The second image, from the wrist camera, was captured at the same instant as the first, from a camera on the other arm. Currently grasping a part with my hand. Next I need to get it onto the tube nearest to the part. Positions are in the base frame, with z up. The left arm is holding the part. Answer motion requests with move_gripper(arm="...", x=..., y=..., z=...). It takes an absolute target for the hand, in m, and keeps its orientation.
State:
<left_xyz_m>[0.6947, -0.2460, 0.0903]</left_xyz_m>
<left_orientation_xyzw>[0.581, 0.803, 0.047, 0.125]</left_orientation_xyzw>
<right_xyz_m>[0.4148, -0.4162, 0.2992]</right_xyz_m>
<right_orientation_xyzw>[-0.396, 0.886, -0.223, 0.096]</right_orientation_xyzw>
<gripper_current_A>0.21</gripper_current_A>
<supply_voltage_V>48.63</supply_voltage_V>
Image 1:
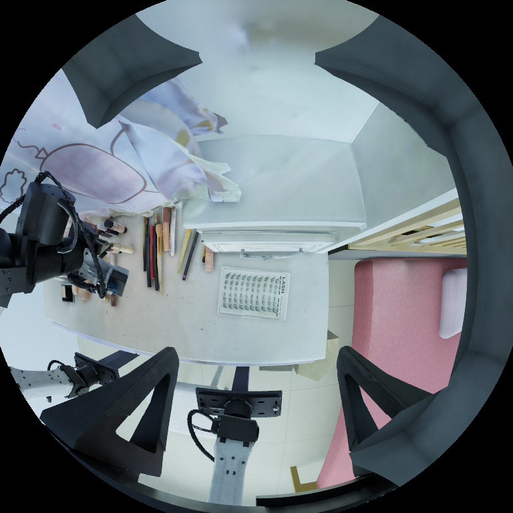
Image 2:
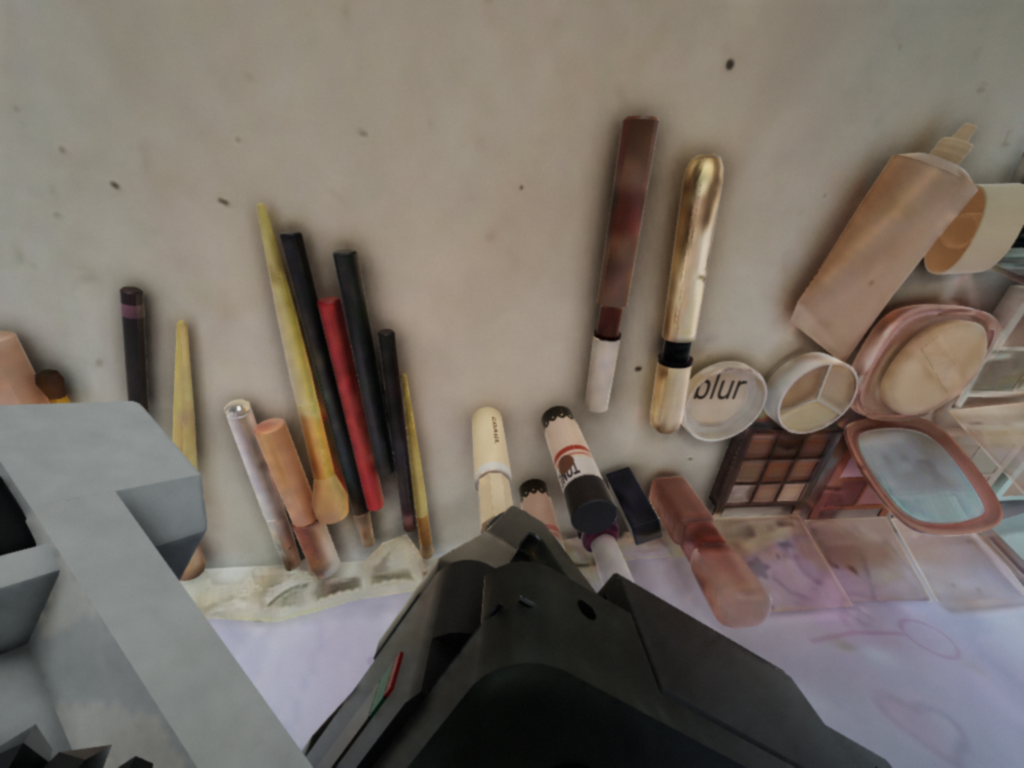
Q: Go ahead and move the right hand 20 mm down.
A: move_gripper(arm="right", x=0.4148, y=-0.4162, z=0.2792)
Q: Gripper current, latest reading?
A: 0.21 A
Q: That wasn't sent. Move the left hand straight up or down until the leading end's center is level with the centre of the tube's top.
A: move_gripper(arm="left", x=0.6947, y=-0.2460, z=0.0857)
